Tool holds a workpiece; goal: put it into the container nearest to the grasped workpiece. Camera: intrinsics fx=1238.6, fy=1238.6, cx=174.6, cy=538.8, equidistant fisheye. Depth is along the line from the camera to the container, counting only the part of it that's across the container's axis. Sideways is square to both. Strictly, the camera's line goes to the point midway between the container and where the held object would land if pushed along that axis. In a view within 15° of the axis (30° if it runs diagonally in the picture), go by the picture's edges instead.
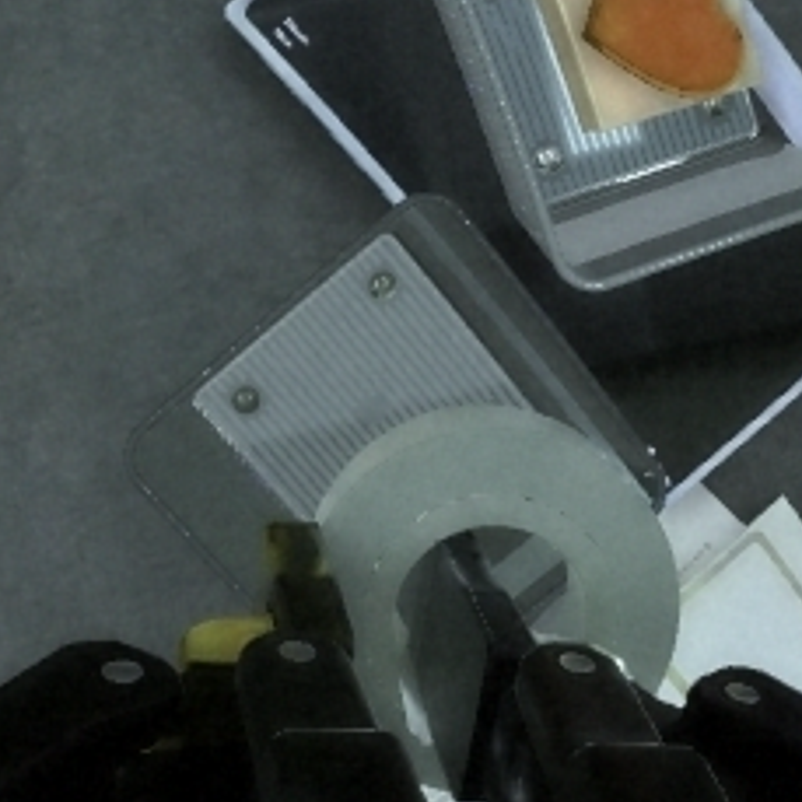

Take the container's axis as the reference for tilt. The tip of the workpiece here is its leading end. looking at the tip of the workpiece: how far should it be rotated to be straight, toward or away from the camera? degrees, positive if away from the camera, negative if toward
-5°
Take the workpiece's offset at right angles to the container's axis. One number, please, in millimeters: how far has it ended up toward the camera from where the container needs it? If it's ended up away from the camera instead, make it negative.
+12.0 mm
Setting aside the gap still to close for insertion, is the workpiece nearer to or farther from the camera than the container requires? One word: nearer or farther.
nearer
